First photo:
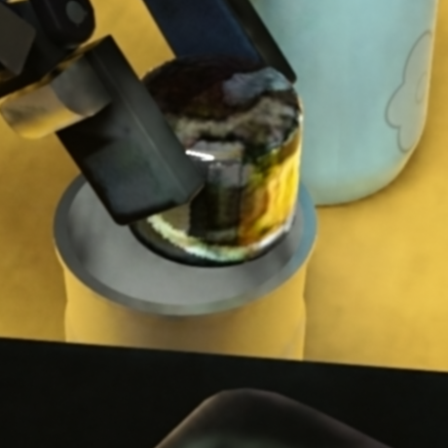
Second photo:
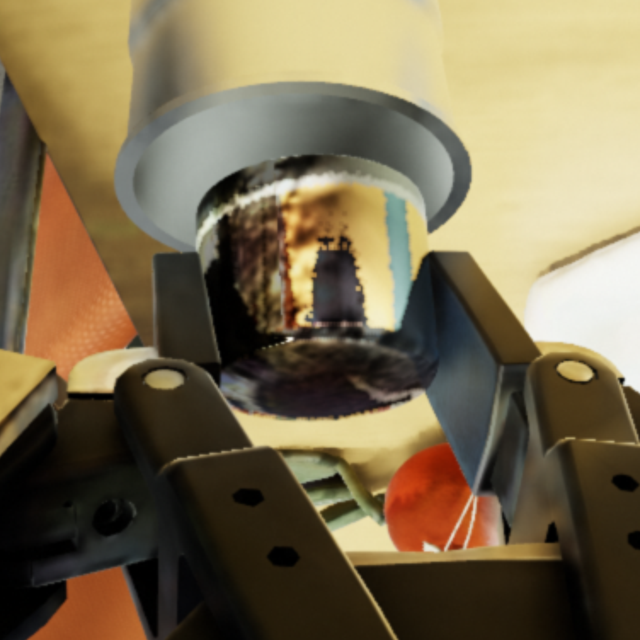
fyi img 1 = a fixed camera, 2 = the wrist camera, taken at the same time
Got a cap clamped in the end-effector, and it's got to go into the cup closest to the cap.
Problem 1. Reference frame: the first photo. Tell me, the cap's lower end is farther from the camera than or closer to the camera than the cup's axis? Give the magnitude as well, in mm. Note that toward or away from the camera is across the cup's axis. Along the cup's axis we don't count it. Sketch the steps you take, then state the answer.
The first photo: leading end at (210, 211), cup at (186, 223)
The second photo: leading end at (310, 212), cup at (293, 183)
Let g be the gap along the axis, d the offset away from the first photo's camera, and s the offset to the right in the first photo
s ≈ 5.3 mm
In the first photo it looks 2.5 mm out along the axis: 0.74 g + 0.67 d - 0.01 s = 2.5
In the second photo it looks 4.8 mm out along the axis: 0.85 g - 0.18 d + 0.49 s = 4.8
Solving: g = 2.8 mm, d = 0.8 mm
=> 0.8 mm farther

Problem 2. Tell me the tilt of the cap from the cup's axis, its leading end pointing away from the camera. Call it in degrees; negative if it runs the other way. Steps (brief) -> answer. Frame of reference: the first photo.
If it were straight, the cap would be seen about 48° from end-on
It's seen about 49° from end-on
Its tail end leans 49 - 48 = 1° farther from the camera, so its leading end points closer to the camera
=> -1

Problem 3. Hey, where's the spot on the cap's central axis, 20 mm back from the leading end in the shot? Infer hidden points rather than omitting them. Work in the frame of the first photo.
(211, 139)

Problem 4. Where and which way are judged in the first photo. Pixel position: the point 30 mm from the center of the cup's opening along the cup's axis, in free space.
(185, 115)

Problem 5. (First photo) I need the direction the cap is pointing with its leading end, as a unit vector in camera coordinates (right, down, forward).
[-0.05, 0.83, 0.55]

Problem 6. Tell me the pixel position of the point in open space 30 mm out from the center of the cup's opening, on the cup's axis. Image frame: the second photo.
(299, 354)

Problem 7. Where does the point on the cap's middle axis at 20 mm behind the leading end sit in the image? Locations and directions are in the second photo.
(316, 323)

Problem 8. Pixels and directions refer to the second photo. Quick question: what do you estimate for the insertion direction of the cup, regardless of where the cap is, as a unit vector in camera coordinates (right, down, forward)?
[0.03, -0.94, 0.34]

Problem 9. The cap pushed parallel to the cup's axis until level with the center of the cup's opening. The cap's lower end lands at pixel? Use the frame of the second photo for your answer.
(309, 197)

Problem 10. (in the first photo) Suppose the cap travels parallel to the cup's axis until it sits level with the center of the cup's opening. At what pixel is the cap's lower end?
(210, 220)

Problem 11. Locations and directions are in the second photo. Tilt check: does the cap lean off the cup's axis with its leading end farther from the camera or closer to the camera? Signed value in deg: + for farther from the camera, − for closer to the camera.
0

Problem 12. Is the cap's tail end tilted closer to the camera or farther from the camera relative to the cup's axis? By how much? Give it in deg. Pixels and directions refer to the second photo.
0°
